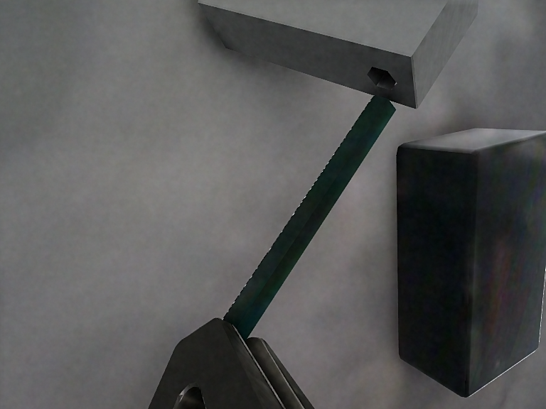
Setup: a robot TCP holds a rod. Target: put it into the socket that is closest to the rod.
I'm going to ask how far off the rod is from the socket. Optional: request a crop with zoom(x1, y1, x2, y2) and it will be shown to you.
zoom(290, 10, 490, 210)
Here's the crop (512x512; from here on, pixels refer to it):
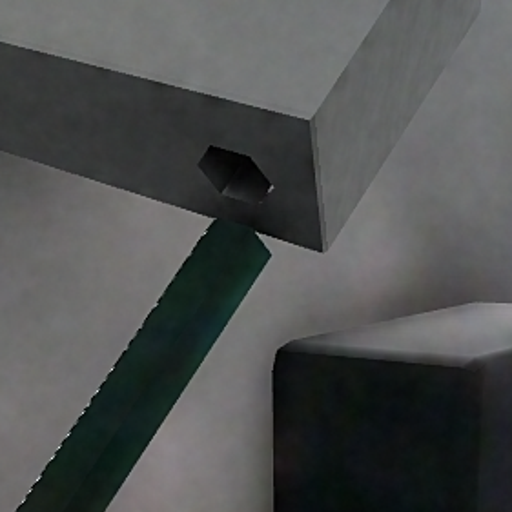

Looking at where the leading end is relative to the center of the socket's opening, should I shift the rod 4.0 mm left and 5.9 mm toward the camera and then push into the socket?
Not yet. Tilt the rod's rear end 4 deg away from the camera, pivoting on its leading end. Then make that move, and slide it straight in.
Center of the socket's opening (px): [234, 176]
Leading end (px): [237, 244]
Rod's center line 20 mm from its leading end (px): [138, 392]
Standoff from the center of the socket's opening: 2.9 mm
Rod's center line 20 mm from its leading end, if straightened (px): [136, 397]
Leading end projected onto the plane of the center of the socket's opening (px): [251, 222]
